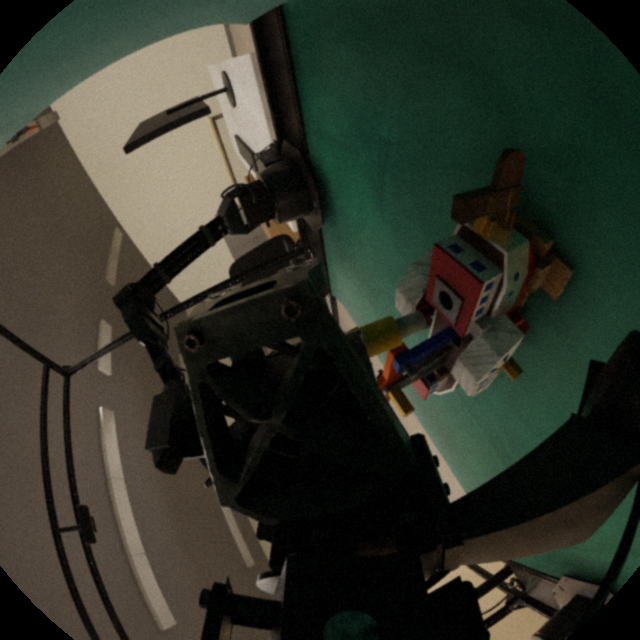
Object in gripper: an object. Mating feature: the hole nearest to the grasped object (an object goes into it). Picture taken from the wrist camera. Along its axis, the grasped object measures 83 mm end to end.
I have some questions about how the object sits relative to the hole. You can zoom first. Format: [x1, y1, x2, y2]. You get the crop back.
[360, 260, 480, 380]
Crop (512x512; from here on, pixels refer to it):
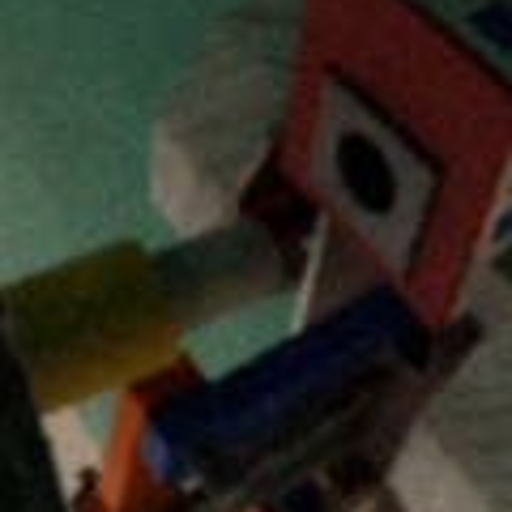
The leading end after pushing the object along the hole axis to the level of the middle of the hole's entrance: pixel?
[342, 209]
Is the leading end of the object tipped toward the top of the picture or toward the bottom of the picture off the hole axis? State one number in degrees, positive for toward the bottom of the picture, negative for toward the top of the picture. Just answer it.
6
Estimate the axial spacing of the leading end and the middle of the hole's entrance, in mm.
17 mm
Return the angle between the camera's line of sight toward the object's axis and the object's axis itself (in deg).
71°
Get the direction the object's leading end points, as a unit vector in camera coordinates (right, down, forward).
[0.93, -0.36, -0.02]
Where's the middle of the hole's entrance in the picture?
[365, 173]
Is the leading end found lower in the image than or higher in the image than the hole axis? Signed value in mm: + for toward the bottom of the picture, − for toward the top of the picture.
3
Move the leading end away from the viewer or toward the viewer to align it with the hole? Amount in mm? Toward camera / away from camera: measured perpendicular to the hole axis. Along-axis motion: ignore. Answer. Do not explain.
toward, 12 mm
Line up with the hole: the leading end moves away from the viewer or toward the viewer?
toward
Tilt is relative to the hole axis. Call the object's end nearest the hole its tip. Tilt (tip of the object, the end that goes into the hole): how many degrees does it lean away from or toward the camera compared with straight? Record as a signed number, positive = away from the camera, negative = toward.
-8°
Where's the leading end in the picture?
[266, 252]
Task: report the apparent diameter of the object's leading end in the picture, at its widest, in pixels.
77 px
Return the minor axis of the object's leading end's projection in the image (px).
24 px
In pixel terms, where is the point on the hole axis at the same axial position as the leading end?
[286, 217]
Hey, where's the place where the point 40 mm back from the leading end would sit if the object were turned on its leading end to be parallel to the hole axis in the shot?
[62, 362]
